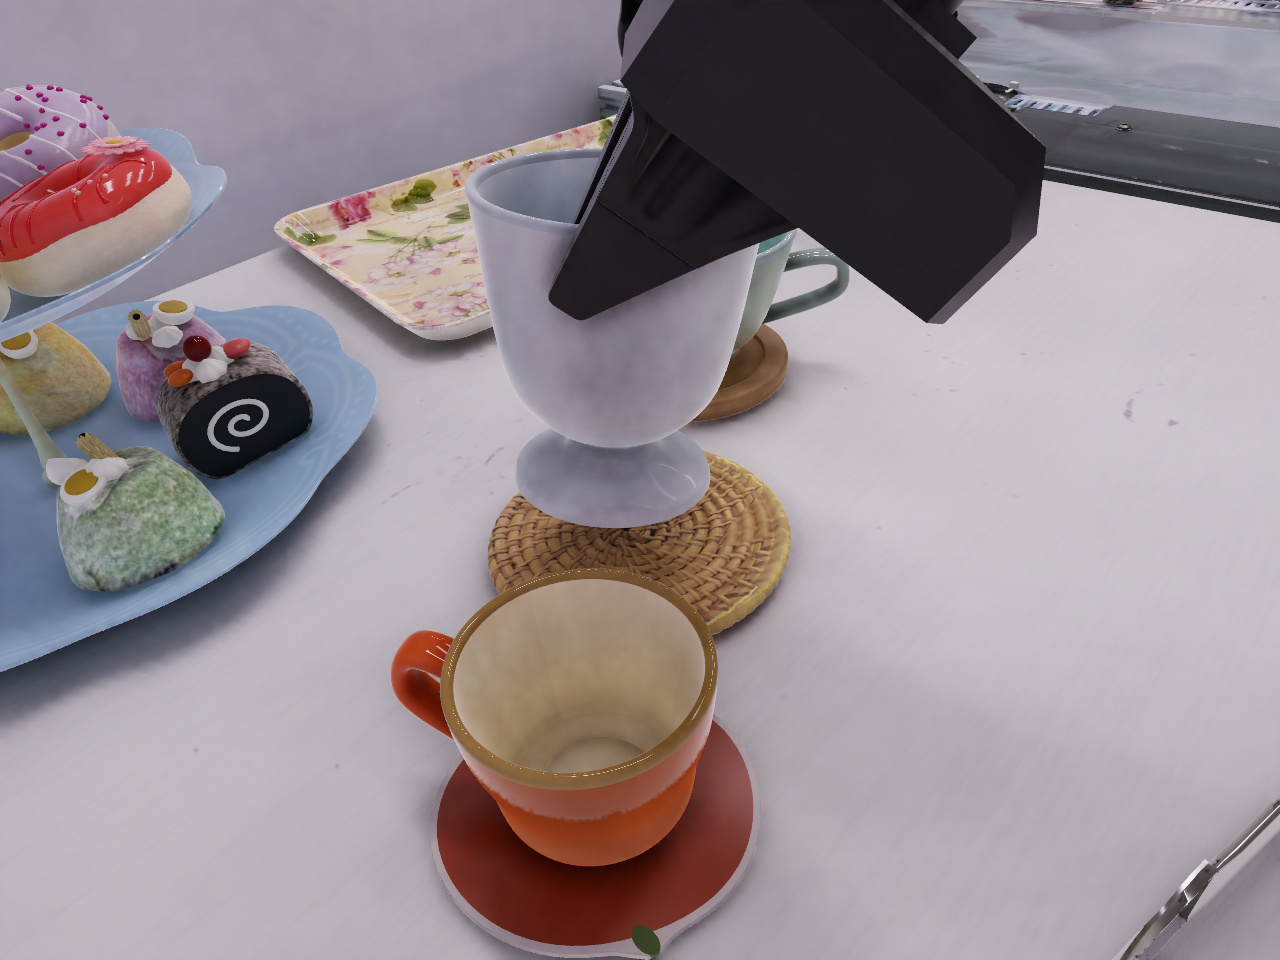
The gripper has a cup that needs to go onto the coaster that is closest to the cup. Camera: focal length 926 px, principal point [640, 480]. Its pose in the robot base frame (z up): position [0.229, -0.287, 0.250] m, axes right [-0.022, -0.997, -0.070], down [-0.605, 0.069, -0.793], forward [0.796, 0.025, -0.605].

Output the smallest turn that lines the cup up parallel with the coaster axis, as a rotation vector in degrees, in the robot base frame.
[-6, -5, 0]

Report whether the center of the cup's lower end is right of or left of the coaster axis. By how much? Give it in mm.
7 mm left

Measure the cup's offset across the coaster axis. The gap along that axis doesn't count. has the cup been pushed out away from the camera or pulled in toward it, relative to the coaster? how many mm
pulled in toward the camera, 6 mm

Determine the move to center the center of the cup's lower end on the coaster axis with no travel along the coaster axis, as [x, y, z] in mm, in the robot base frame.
[6.6, -6.5, 0.0]

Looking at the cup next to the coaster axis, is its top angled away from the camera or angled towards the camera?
away

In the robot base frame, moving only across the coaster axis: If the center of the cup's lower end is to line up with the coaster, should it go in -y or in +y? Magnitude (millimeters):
6 mm -y

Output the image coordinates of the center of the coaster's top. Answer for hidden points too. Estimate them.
[638, 528]

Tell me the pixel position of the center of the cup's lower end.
[612, 471]

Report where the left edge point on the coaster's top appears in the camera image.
[488, 544]

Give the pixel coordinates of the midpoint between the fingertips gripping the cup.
[568, 302]

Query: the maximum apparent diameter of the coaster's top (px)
300

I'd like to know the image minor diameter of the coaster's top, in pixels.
196

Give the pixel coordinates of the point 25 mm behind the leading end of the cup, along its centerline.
[614, 405]

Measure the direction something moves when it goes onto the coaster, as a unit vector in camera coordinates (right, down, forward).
[0.07, 0.79, 0.60]

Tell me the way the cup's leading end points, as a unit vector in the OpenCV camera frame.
[-0.03, 0.84, 0.54]

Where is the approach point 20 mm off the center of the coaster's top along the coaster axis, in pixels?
[634, 484]

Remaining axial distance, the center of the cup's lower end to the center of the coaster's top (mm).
31 mm

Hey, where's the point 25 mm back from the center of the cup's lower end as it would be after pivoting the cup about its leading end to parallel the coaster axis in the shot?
[605, 408]

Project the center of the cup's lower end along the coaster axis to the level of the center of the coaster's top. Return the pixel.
[620, 541]
